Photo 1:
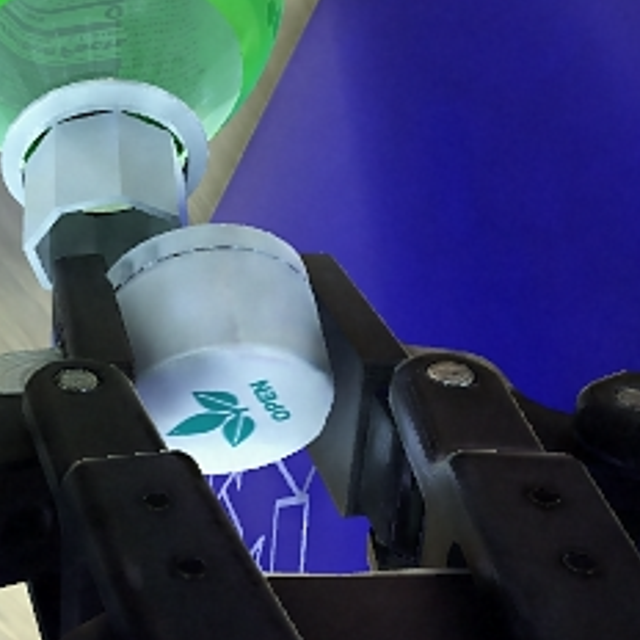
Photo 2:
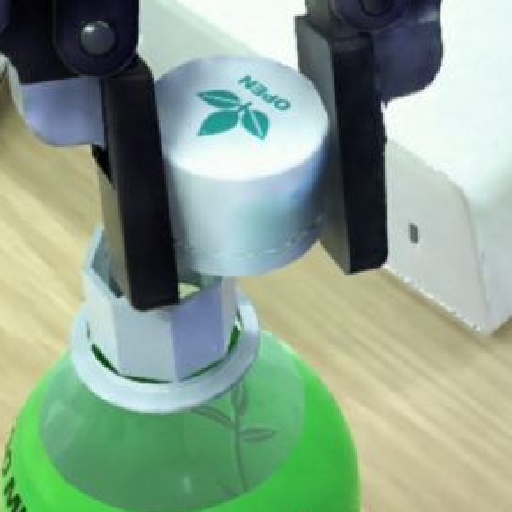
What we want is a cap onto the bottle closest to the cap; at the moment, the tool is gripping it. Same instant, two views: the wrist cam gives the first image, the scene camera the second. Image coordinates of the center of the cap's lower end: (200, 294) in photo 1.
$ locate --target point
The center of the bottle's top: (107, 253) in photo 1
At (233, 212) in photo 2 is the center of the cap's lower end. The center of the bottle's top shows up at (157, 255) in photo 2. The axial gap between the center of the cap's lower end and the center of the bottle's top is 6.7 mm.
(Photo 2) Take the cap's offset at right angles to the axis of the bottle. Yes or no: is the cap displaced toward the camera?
No

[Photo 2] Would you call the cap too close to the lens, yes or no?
No

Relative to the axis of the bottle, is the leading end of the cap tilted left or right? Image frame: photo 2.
left

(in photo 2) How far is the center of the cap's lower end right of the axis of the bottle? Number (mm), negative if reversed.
12.7

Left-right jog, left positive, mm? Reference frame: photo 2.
12.7 mm

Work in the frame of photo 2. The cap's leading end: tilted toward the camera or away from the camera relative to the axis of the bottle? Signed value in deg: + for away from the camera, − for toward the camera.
-2

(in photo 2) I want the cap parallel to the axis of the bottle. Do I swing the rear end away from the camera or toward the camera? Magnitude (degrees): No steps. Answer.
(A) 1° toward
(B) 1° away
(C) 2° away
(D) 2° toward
D
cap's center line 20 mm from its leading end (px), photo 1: (221, 412)
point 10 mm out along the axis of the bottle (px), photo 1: (110, 307)
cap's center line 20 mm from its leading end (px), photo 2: (234, 116)
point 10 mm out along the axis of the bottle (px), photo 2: (153, 211)
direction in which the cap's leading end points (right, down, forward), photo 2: [-0.04, 0.72, 0.70]
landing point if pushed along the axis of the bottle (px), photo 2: (235, 242)
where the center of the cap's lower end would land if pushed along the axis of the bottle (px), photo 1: (196, 258)
